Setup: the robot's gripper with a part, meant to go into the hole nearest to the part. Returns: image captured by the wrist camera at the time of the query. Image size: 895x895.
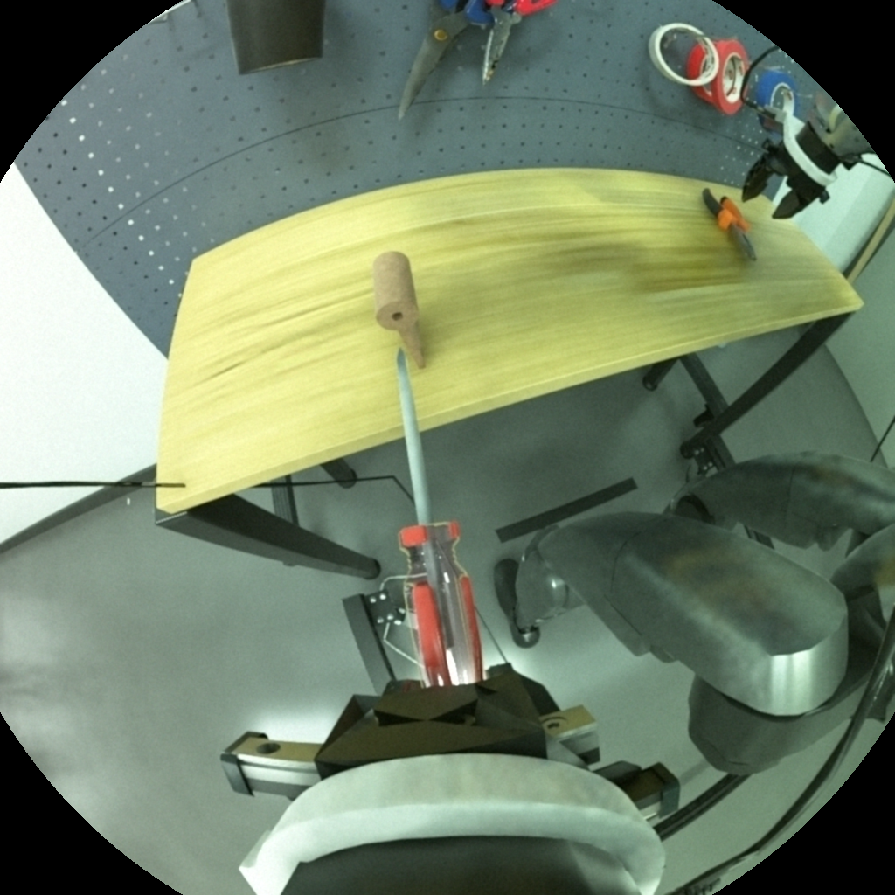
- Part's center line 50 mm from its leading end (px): [414, 452]

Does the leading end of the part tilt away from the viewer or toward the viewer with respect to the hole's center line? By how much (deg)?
Toward, 7°

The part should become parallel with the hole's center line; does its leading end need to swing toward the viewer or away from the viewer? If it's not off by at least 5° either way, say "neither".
Away
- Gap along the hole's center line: 20.6 mm
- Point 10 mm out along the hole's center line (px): [399, 331]

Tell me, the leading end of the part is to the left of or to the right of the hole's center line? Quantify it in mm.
Left, 0.6 mm

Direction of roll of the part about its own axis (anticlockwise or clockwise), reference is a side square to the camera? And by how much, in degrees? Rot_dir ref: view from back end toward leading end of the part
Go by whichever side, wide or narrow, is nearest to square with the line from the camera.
Unclear from this view: somewhere between 14° clockwise and 19° anticlockwise. I'd look again from closer, or from another side.
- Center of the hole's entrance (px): [397, 316]
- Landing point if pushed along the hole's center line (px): [396, 316]
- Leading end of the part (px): [400, 348]
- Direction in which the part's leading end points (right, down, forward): [-0.17, -0.95, 0.27]

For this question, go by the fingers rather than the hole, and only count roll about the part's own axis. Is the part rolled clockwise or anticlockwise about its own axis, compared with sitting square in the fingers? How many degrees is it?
Unclear from this view: probably between 6° anticlockwise and 40° anticlockwise. I'd look again from closer, or from another side.
